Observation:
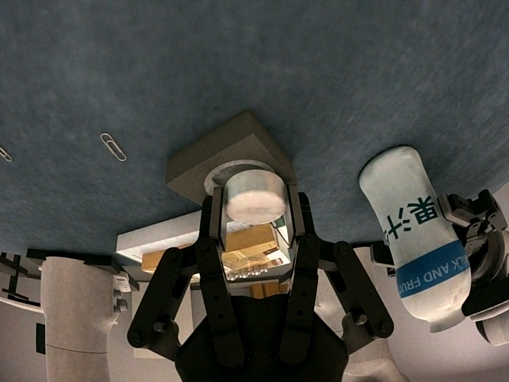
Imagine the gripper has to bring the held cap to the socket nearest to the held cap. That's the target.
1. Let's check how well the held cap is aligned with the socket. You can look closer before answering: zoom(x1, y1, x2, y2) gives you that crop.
zoom(180, 110, 320, 250)
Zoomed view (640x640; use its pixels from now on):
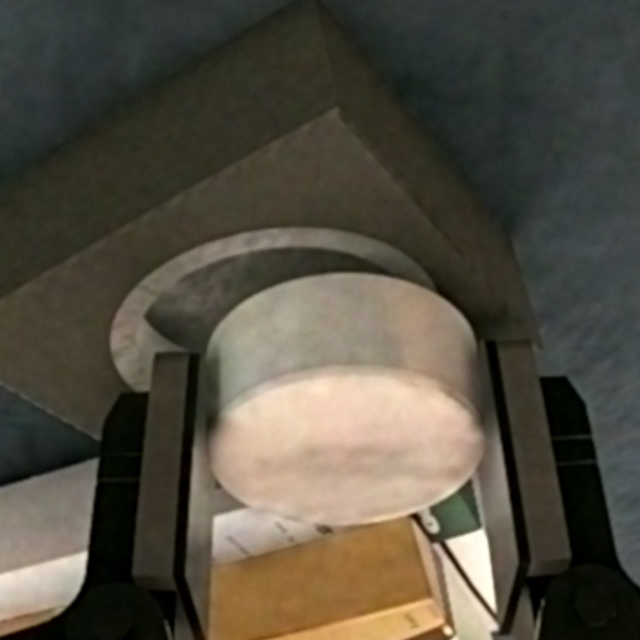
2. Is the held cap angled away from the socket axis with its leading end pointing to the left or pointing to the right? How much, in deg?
Right, 5.6 degrees
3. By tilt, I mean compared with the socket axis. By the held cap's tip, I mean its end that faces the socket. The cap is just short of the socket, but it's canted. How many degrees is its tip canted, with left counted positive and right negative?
-5.6°
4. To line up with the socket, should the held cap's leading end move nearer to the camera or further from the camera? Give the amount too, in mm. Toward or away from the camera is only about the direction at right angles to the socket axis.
Nearer, 4.9 mm
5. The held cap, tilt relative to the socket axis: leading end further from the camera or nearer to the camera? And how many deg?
Further, 4.3 degrees
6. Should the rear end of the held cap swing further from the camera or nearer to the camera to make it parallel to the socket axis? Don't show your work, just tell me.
Further
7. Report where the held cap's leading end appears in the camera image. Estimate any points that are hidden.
(341, 363)
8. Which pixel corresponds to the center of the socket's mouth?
(277, 338)
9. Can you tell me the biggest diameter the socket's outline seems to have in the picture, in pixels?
281 px
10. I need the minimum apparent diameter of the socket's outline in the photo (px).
164 px
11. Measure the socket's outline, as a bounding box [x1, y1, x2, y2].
[137, 247, 415, 413]
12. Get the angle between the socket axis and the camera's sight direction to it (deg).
54.7 degrees
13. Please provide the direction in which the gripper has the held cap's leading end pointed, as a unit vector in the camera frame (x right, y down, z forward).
[-0.04, -0.79, 0.61]
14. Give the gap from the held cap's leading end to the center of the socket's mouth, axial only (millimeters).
2.8 mm
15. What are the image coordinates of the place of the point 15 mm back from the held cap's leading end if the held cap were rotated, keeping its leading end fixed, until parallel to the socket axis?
(356, 449)
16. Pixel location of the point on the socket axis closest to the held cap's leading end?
(279, 354)
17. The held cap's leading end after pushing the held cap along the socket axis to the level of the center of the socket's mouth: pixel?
(338, 348)
